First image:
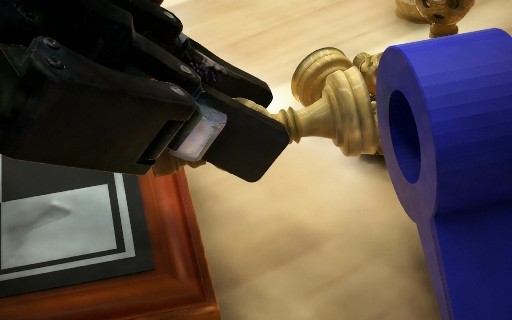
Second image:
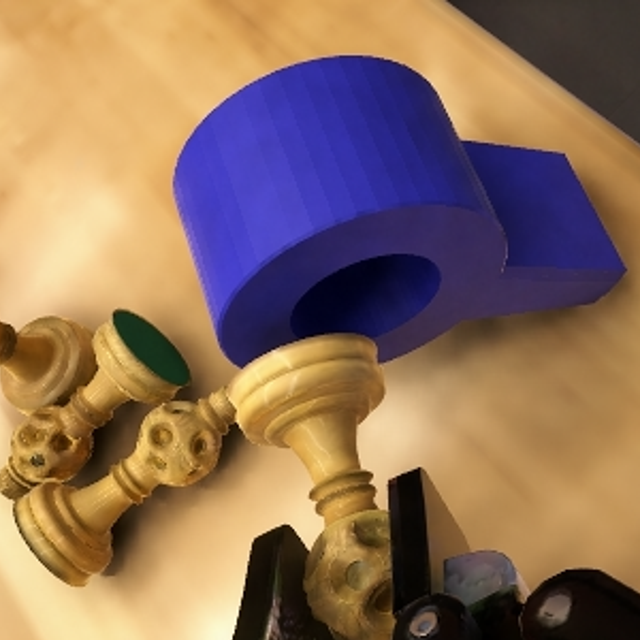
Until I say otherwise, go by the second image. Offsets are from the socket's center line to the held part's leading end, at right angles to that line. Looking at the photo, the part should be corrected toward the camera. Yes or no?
Yes
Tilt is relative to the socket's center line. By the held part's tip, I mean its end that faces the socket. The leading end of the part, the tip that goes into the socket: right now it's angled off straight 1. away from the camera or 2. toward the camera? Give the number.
2
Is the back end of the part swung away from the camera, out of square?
Yes
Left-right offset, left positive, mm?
16.9 mm
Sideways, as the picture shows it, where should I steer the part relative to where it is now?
Further right
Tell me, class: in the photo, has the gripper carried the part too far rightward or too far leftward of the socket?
It has carried it too far leftward.
